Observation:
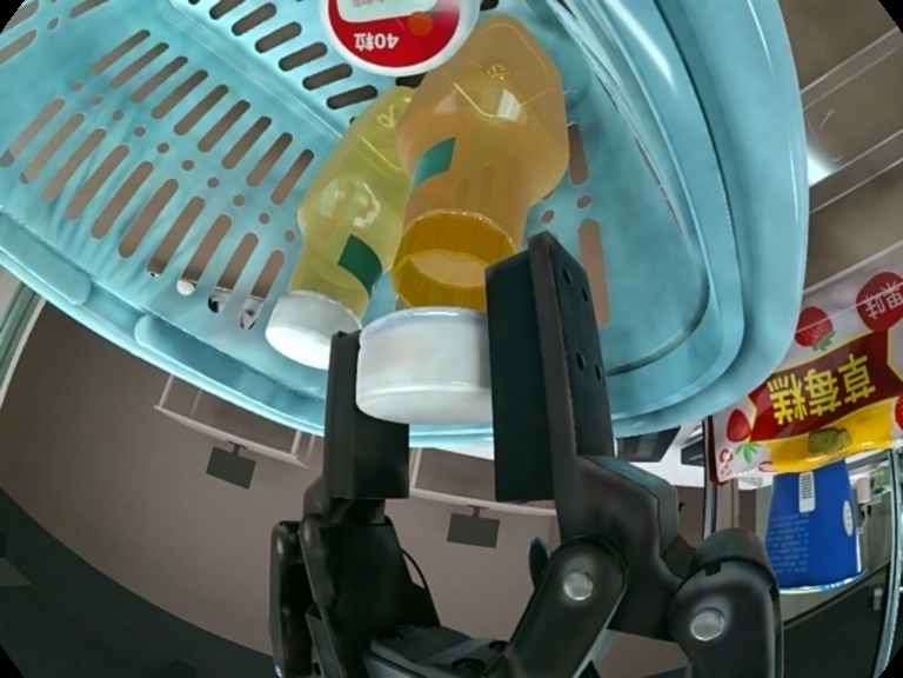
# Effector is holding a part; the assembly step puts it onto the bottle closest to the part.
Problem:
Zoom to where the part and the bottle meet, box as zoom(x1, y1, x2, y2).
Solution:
zoom(300, 180, 570, 450)
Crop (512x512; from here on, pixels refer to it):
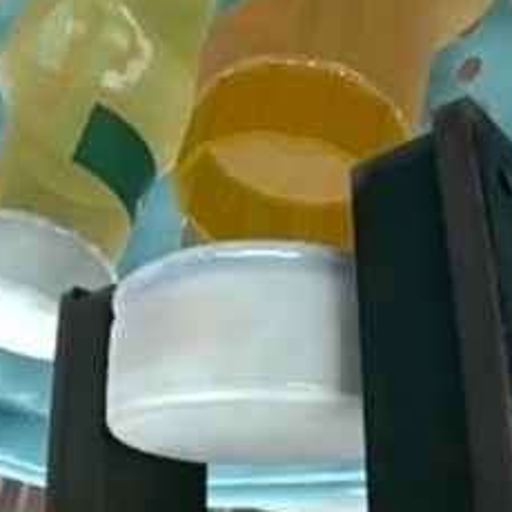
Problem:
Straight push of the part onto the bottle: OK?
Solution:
No. Tilt the part's back end 11° left and 3° toward the camera, pivoting on its leading end. Then push it straight on.
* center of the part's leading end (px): (264, 310)
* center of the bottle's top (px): (284, 210)
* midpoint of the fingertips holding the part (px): (264, 229)
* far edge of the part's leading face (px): (253, 359)
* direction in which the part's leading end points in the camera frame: [-0.01, -0.92, 0.40]
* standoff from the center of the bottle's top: 16.3 mm
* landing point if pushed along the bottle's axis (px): (286, 208)
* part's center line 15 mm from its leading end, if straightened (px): (242, 419)
